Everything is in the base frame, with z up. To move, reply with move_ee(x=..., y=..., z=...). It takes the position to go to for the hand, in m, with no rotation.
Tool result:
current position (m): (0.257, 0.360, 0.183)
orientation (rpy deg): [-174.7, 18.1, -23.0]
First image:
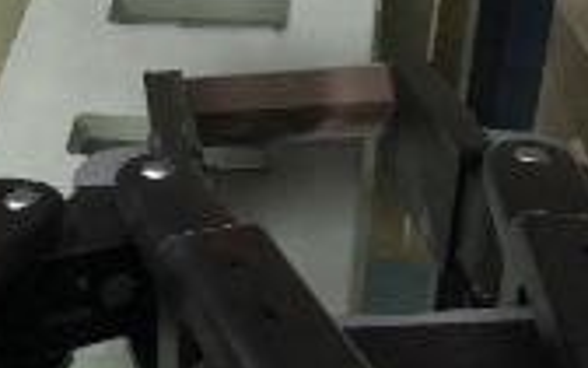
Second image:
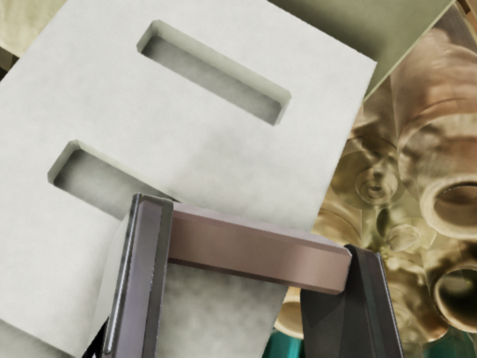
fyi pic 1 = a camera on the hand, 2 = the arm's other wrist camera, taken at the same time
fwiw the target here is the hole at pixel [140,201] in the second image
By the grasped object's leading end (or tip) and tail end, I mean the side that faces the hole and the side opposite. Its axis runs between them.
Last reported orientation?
[-174.7, 18.1, -23.0]
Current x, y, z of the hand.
(0.257, 0.360, 0.183)
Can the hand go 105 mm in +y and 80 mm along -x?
move_ee(x=0.177, y=0.465, z=0.183)
